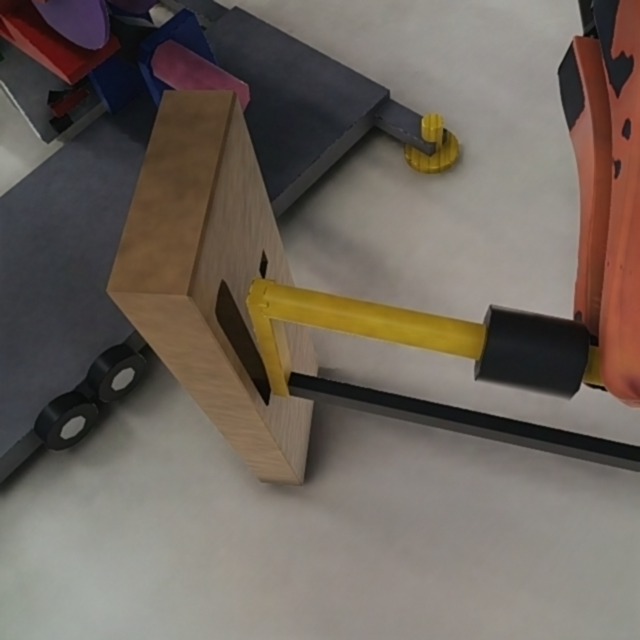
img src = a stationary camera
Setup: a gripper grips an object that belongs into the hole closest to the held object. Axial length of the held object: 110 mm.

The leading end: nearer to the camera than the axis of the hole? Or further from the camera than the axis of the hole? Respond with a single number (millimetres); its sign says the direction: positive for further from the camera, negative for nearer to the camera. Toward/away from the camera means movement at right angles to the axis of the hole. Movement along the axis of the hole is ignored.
-1.0

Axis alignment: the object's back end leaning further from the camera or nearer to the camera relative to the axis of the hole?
further

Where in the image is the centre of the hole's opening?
(248, 352)

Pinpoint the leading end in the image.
(264, 345)

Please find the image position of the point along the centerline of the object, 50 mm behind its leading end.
(480, 390)

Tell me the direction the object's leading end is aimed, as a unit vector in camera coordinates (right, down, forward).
[-0.97, -0.20, 0.13]

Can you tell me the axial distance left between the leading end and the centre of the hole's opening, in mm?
4.1 mm

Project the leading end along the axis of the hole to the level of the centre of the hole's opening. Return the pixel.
(247, 344)

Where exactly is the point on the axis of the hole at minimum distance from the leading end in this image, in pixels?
(265, 353)

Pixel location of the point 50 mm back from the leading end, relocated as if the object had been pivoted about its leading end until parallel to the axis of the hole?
(484, 358)
